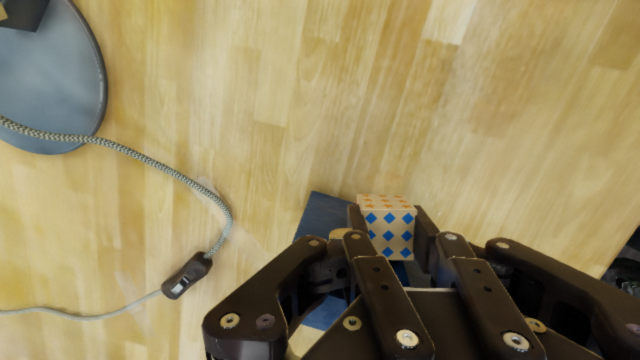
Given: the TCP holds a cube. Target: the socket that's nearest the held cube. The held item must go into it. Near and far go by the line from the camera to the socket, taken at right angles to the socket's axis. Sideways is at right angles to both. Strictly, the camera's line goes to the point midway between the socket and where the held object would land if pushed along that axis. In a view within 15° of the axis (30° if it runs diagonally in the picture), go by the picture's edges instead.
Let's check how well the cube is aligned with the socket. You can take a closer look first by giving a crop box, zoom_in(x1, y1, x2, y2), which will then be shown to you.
zoom_in(320, 190, 470, 340)
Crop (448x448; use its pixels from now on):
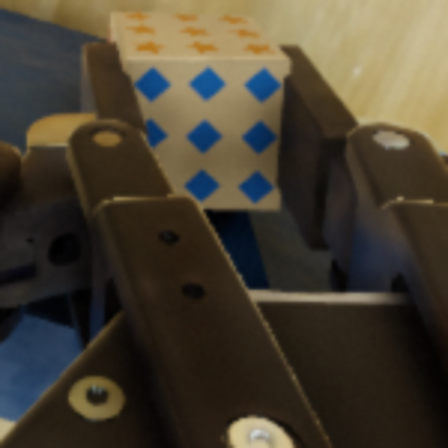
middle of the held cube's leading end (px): (184, 177)
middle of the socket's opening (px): (177, 216)
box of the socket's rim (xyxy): [97, 149, 272, 297]
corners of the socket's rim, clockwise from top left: (98, 149), (243, 192), (272, 297), (97, 244)
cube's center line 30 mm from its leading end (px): (195, 35)
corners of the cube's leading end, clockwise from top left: (103, 143), (240, 149), (280, 216), (118, 210)
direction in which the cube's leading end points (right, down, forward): [-0.03, 0.98, 0.22]
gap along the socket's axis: 5.2 mm
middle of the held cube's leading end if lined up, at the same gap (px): (186, 195)
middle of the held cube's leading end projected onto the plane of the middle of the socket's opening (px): (175, 197)
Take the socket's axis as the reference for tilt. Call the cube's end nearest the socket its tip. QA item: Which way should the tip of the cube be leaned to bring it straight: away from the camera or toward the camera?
The tip should be leaned 3° away from the camera.
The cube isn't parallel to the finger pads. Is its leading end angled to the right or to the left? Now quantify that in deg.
left, 2°
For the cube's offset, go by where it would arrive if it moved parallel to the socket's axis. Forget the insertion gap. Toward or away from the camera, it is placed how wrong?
Too far away from the camera
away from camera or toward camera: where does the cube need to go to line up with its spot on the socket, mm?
toward camera, 6.1 mm
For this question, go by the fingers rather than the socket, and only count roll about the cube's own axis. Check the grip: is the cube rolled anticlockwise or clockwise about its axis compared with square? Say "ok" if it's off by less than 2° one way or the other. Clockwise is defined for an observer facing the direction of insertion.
ok
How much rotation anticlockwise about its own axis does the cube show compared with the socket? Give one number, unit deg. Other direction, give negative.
4
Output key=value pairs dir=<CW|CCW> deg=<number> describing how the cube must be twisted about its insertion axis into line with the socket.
dir=CW deg=4
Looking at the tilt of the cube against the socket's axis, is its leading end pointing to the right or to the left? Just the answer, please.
right
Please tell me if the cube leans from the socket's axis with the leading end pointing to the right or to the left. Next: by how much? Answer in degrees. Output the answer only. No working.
right, 16°
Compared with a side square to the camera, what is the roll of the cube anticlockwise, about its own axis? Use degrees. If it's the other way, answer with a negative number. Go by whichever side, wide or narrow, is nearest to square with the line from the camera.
12
